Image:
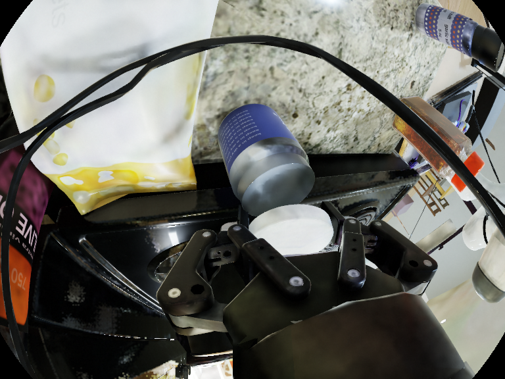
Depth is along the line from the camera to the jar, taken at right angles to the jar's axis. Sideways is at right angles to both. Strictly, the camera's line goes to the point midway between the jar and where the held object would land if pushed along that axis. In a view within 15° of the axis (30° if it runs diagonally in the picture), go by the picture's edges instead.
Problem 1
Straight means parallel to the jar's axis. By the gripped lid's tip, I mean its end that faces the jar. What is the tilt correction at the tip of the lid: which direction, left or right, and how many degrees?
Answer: Left, 12°
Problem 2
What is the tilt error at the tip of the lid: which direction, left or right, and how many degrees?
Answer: Right, 12°
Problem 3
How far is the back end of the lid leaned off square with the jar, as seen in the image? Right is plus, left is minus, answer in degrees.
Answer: -12°
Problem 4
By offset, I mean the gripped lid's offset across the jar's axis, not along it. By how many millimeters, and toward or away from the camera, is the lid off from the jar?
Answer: 22.3 mm away from the camera.
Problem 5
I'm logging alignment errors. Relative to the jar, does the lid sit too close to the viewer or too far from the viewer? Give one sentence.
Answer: It sits too far from the viewer.
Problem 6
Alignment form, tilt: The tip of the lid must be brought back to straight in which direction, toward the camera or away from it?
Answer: The tip must be brought back 11° toward the camera.
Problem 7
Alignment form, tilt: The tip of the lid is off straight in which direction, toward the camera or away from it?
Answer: The tip is off straight by 11° away from the camera.
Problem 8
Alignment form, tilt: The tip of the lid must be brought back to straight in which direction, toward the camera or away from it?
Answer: The tip must be brought back 11° toward the camera.
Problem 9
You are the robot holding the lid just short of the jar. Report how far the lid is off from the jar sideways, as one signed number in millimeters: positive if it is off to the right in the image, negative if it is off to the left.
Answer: -5.9 mm
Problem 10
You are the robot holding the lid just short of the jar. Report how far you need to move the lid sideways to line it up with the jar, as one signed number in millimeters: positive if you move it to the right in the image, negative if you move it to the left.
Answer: +5.9 mm
